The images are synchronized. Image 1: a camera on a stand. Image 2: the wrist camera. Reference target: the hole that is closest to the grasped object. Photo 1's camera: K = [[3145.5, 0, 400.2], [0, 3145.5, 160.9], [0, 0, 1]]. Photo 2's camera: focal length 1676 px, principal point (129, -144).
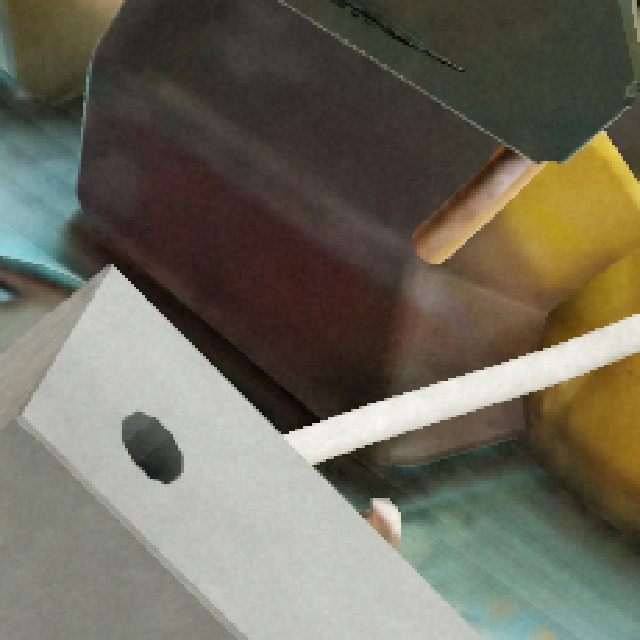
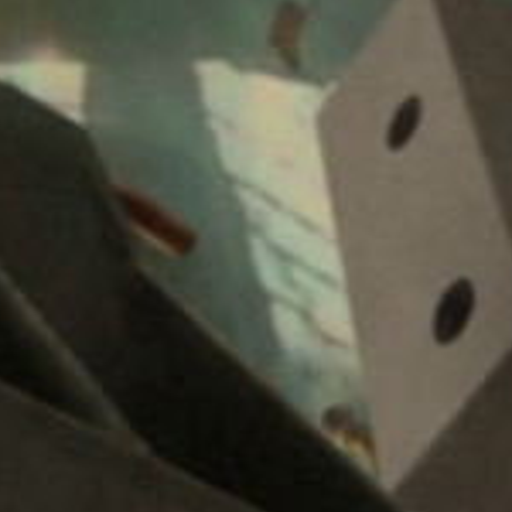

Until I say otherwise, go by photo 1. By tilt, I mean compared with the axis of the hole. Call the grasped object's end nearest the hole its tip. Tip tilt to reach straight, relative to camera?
14° toward the camera.

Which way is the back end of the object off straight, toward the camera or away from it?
Toward the camera, by 14°.

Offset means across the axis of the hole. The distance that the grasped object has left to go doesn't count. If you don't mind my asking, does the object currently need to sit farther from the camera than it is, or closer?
closer
